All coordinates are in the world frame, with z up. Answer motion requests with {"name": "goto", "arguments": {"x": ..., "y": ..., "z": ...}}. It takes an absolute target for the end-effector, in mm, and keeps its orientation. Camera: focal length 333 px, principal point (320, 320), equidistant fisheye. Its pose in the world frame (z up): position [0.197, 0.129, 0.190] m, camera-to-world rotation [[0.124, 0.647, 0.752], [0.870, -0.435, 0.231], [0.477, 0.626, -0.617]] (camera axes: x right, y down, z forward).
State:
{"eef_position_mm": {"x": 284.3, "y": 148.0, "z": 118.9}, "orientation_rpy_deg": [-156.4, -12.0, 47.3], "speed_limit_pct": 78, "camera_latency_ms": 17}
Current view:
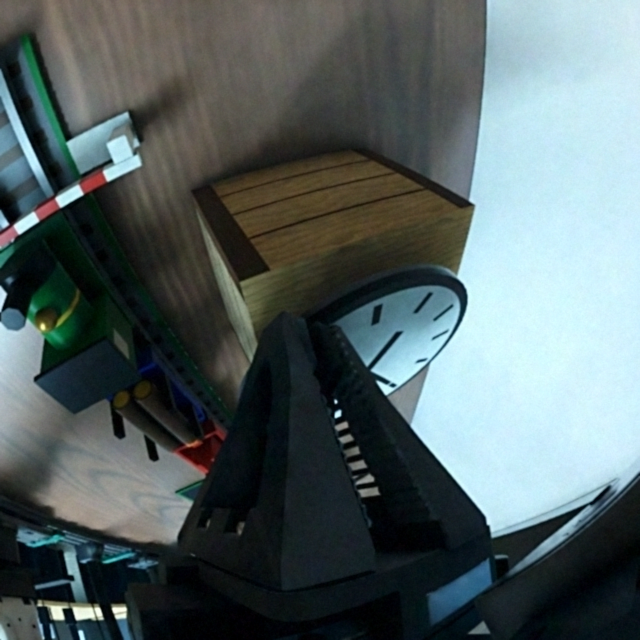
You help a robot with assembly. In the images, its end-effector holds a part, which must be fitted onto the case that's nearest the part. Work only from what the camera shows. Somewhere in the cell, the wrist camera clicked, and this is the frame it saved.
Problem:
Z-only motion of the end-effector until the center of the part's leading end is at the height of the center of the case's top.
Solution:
{"name": "goto", "arguments": {"x": 284.3, "y": 148.0, "z": 95.7}}

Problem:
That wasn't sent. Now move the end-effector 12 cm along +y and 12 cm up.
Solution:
{"name": "goto", "arguments": {"x": 284.3, "y": 268.0, "z": 238.9}}
